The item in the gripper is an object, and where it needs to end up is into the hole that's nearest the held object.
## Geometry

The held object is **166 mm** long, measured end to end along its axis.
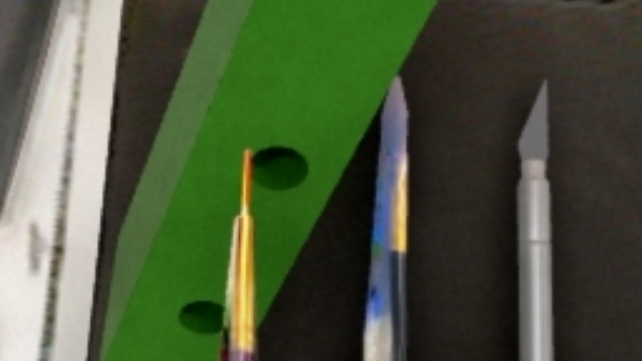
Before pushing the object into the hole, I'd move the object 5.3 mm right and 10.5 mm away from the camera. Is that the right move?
Not yet. Swing the object's tail end 13.9 degrees toward the camera, pivoting on its leading end. Then make that move, and push it straight in.
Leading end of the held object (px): (248, 151)
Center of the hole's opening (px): (278, 168)
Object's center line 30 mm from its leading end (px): (240, 313)
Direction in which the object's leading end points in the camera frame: [0.01, -0.87, 0.49]
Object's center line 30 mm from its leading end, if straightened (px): (240, 287)
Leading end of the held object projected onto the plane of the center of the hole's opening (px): (249, 122)
